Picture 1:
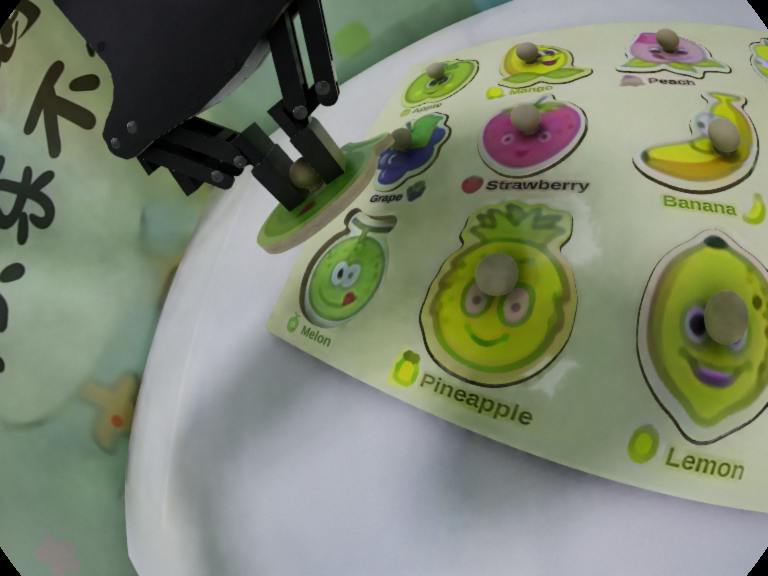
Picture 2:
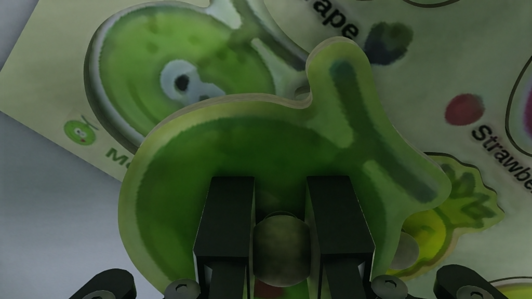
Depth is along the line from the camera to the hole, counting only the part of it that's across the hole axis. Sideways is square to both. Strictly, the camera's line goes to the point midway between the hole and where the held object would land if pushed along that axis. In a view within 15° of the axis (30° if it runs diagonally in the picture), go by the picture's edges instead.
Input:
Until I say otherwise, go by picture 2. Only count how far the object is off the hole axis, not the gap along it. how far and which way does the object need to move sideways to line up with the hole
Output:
21.4 mm left
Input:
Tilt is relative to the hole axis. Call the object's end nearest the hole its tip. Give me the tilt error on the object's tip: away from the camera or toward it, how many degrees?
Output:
Away from the camera, 13°
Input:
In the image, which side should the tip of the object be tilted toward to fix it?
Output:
Right
